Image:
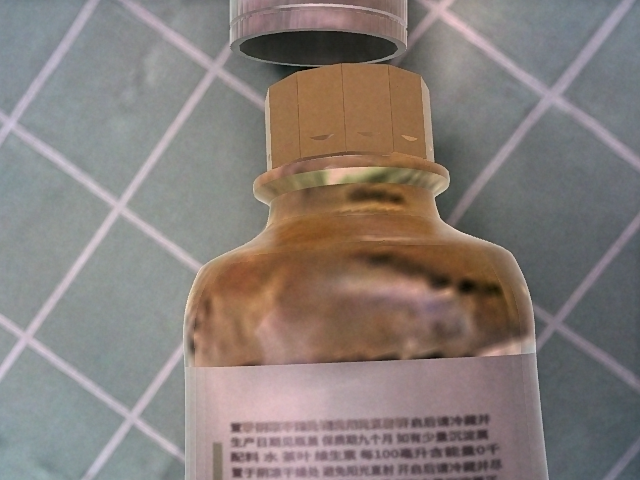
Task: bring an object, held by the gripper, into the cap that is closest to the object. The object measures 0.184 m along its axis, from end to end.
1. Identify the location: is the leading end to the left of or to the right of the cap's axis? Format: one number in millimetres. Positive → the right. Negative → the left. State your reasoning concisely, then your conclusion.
Leading end at (346, 96), cap at (318, 49)
Gap along the axis ≈ 12.6 mm
Pushed straight in, it lands at (346, 37)
Its miss has a component of 28.0 px to the right
Scale that way ≈ 4.43 px/mm
Offset = 28.0 / 4.43 = 6.3 mm
Final answer: 6.3
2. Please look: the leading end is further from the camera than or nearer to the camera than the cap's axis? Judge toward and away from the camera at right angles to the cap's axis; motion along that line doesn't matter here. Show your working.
Leading end at (346, 96), cap at (318, 49)
Gap along the axis ≈ 12.6 mm
Pushed straight in, it lands at (346, 37)
Its miss has a component of 12.3 px nearer to the camera
Scale that way ≈ 1.0 px/mm
Offset = 12.3 / 1.0 = 12.3 mm
Final answer: Nearer
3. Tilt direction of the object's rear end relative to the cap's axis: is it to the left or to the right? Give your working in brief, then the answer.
Leading end at (346, 96)
50 mm back along its center line: (357, 327)
If it were straight, that would be at (344, 323)
The difference has a component of 11.9 px to the right
At about 4.66 px/mm, that's 11.9 / 4.66 = 2.6 mm
Its rear end leans asin(2.6 / 50) = 3° that way, so its leading end points to the left
Final answer: Right
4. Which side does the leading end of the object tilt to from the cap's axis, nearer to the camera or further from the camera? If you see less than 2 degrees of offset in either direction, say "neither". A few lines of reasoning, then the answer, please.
If it were straight, the object would be seen about 82° from end-on
It's seen about 69° from end-on
Its rear end leans 82 - 69 = 13° nearer to the camera, so its leading end points further from the camera
Final answer: Further
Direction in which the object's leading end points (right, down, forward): [-0.04, -0.99, 0.15]
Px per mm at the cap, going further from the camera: 0.9
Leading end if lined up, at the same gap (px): (318, 103)
